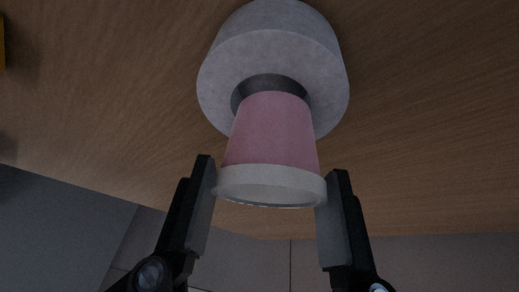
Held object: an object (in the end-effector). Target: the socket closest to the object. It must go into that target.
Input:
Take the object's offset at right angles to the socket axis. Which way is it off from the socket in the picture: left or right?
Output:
Right
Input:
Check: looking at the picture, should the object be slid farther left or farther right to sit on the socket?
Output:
Farther left
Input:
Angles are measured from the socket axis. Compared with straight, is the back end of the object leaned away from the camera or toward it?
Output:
Away from the camera
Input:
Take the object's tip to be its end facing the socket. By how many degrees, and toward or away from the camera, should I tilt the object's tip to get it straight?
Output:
9.2 degrees, away from the camera.
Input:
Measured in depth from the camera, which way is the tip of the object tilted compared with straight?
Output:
Toward the camera
